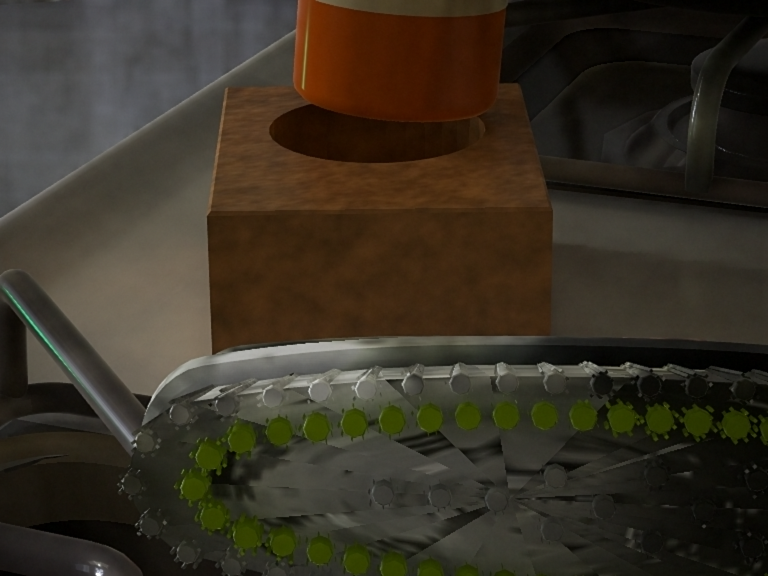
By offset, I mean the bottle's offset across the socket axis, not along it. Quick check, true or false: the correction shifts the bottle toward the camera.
True

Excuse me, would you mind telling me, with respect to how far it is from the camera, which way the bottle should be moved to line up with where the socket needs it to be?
Nearer the camera

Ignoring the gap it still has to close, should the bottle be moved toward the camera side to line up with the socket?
Yes

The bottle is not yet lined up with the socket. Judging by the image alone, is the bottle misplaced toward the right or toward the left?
Toward the right

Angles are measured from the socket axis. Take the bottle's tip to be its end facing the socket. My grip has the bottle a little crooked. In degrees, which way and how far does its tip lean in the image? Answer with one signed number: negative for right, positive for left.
5°

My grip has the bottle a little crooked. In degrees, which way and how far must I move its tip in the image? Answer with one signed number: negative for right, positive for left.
-5°

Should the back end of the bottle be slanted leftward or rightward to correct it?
It should be slanted leftward.

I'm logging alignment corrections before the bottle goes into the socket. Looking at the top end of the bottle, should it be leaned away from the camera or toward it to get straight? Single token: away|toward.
toward
